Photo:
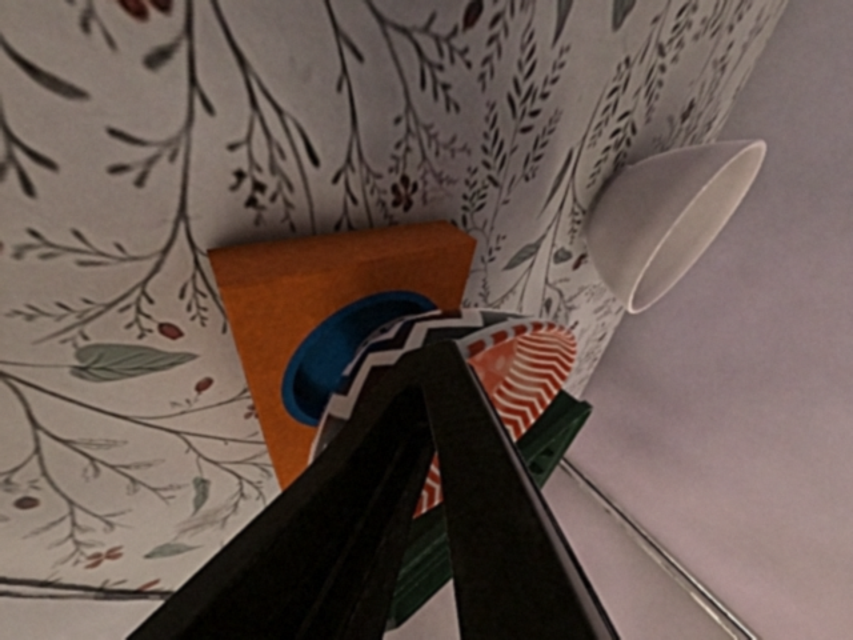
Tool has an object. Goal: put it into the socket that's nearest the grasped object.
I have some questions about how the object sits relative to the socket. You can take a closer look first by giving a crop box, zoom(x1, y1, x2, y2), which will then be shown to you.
zoom(200, 250, 520, 570)
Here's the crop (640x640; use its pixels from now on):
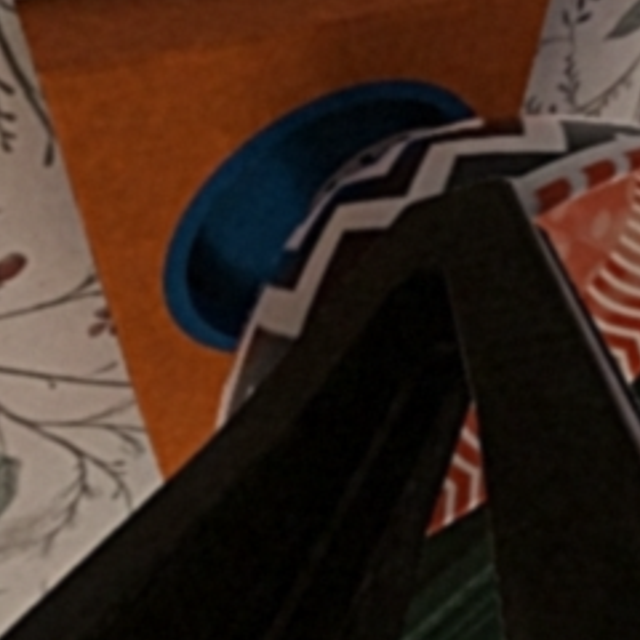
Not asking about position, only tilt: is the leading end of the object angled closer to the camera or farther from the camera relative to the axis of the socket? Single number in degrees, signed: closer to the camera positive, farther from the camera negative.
0
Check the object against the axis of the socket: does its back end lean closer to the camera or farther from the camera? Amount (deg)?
0°
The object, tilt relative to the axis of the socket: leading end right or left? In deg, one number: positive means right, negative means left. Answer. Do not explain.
3
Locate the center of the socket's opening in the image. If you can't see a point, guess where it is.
(346, 229)
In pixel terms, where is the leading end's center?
(394, 208)
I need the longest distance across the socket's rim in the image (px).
323
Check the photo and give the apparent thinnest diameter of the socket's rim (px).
189
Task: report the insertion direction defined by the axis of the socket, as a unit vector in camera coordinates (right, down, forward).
[-0.57, -0.57, 0.59]
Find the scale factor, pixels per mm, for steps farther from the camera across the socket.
2.5
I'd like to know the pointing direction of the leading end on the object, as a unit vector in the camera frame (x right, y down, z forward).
[-0.53, -0.61, 0.59]
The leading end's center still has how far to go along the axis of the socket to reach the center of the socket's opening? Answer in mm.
3.4 mm
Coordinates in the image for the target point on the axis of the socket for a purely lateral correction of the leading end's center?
(353, 238)
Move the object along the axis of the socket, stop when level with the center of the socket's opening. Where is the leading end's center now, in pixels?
(387, 199)
